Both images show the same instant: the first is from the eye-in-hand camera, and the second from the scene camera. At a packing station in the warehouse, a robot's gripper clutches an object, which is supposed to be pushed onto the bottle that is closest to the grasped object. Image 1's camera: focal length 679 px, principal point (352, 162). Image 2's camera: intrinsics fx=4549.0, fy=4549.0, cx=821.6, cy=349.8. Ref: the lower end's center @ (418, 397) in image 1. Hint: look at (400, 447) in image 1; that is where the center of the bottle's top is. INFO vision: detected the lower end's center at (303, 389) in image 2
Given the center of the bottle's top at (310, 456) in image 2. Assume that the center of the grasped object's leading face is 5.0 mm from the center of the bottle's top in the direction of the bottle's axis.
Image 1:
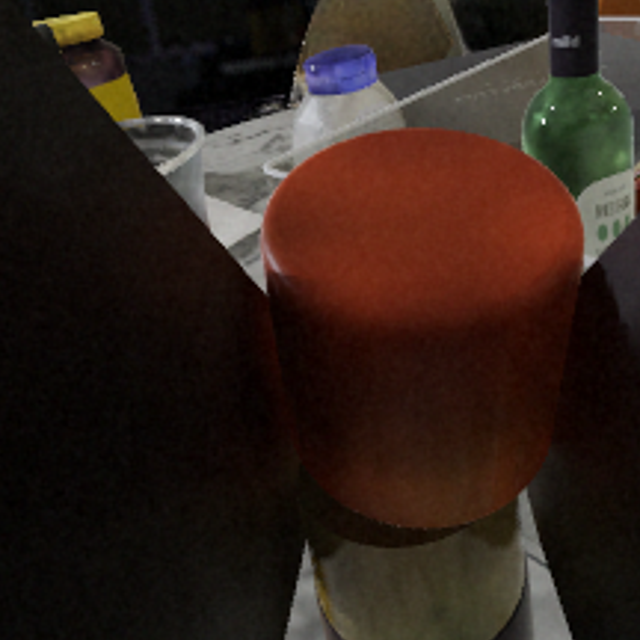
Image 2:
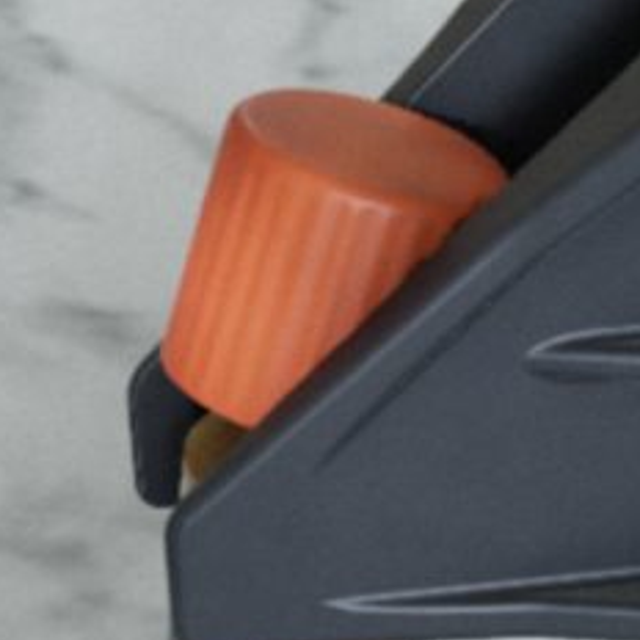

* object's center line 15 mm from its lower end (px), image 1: (419, 275)
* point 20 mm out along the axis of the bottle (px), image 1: (369, 259)
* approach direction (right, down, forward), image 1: [0.15, 0.92, 0.36]
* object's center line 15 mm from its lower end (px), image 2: (350, 221)
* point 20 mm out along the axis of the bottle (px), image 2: (326, 242)
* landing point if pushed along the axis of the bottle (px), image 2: (299, 441)
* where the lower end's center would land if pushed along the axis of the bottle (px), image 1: (424, 440)
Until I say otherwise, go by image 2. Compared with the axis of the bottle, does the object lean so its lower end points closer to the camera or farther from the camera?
closer
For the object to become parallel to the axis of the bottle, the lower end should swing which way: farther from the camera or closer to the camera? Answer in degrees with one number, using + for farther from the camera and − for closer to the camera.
9
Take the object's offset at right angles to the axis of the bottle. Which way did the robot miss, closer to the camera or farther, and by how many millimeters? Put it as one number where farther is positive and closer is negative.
+2.1 mm
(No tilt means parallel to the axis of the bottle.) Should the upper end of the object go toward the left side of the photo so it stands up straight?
Yes
